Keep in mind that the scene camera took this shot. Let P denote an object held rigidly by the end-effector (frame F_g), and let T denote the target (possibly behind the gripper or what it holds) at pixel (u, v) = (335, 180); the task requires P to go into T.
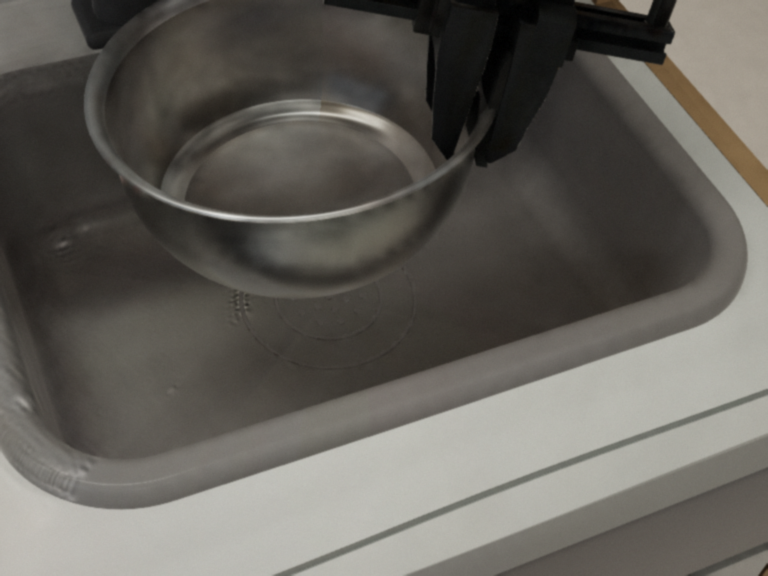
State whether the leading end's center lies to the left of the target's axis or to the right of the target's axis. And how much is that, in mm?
11 mm left

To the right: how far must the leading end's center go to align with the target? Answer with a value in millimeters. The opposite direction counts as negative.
11

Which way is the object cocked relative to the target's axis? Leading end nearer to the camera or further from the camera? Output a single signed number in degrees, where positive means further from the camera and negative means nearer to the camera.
-1

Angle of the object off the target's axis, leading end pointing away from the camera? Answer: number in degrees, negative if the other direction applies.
-1

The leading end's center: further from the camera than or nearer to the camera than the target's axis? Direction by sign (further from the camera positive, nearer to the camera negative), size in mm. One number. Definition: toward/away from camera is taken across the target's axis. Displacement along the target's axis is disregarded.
-13

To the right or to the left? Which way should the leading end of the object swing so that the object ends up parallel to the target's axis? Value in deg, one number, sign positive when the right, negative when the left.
-3

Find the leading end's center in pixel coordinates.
[301, 200]

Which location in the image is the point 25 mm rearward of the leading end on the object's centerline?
[297, 142]

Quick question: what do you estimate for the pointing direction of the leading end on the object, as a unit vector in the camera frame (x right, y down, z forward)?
[-0.01, 0.65, 0.76]

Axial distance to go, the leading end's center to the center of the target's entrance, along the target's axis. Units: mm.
3 mm

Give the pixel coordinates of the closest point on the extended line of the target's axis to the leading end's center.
[335, 173]

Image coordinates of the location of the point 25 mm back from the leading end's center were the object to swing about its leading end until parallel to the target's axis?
[302, 143]

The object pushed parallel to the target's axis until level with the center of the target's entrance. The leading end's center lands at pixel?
[301, 208]
